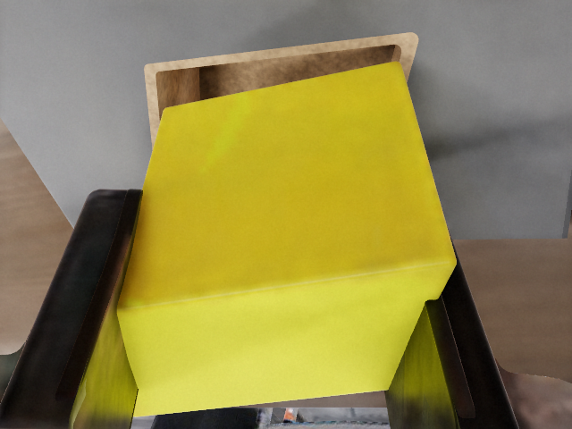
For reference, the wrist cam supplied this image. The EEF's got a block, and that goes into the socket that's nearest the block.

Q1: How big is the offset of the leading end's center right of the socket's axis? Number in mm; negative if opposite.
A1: 1.8
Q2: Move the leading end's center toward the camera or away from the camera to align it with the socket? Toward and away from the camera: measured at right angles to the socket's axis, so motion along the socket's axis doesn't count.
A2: Away
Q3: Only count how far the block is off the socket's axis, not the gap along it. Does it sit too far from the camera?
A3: No.
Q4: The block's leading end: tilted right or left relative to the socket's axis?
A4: Left
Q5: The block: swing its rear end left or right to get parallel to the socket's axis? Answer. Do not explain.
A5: Left
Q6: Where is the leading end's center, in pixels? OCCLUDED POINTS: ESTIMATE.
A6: x=270, y=152
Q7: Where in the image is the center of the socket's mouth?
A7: x=264, y=140
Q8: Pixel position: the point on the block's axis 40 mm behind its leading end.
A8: x=264, y=353
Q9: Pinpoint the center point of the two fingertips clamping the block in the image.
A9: x=268, y=239
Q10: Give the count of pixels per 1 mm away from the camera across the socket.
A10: 4.1
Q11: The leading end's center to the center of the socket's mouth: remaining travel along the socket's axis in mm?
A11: 6.7 mm
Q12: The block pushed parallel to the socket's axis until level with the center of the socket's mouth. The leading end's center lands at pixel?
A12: x=278, y=130
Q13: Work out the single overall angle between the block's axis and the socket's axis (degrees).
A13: 12 degrees
